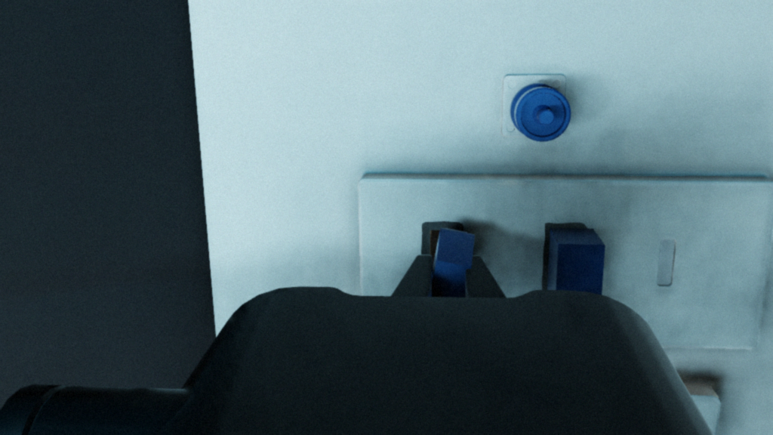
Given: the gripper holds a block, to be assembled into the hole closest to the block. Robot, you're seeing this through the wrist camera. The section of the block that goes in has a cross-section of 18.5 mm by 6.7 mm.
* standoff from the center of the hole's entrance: 1 mm
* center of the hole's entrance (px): [442, 261]
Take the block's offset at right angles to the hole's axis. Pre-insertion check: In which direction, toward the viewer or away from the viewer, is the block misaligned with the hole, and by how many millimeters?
Toward the viewer, 1 mm
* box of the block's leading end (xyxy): [433, 227, 467, 292]
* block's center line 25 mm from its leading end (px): [450, 281]
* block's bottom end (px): [450, 260]
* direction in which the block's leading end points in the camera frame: [0.09, -0.15, 0.98]
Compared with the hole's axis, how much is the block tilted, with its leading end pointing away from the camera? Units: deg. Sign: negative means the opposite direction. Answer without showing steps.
5
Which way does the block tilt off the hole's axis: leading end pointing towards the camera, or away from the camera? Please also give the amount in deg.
away, 5 deg
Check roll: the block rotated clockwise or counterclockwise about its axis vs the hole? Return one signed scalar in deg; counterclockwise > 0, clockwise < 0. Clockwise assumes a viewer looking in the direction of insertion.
-11
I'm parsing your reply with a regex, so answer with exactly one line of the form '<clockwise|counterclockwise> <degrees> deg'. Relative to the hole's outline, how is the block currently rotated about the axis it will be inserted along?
clockwise 11 deg
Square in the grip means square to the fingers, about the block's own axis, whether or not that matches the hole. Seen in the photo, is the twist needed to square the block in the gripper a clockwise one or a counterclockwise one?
It's a counterclockwise twist.
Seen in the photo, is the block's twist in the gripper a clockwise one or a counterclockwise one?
It's a clockwise twist.
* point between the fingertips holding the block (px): [444, 269]
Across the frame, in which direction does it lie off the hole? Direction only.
right
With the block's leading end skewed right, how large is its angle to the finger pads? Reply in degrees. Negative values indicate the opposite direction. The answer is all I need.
0
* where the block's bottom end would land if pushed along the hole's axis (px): [450, 258]
